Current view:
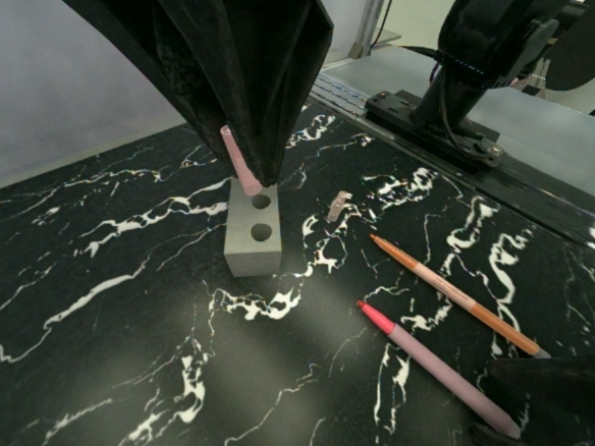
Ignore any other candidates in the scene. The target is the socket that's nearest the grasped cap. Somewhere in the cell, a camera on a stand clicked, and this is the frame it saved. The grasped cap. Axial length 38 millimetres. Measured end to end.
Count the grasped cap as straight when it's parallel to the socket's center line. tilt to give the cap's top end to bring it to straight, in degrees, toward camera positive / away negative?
+9°
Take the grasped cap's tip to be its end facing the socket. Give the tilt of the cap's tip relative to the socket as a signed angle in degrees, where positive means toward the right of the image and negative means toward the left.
+11°
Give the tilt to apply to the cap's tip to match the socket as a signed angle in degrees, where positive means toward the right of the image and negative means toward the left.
-11°
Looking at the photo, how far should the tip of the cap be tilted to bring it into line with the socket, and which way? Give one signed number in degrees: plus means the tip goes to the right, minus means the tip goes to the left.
-11°
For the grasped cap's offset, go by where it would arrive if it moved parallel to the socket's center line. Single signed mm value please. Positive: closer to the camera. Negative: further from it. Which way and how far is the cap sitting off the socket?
6
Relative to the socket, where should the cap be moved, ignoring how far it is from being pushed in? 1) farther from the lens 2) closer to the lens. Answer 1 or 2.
1
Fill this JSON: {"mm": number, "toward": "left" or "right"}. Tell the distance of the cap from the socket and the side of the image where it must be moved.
{"mm": 5, "toward": "right"}
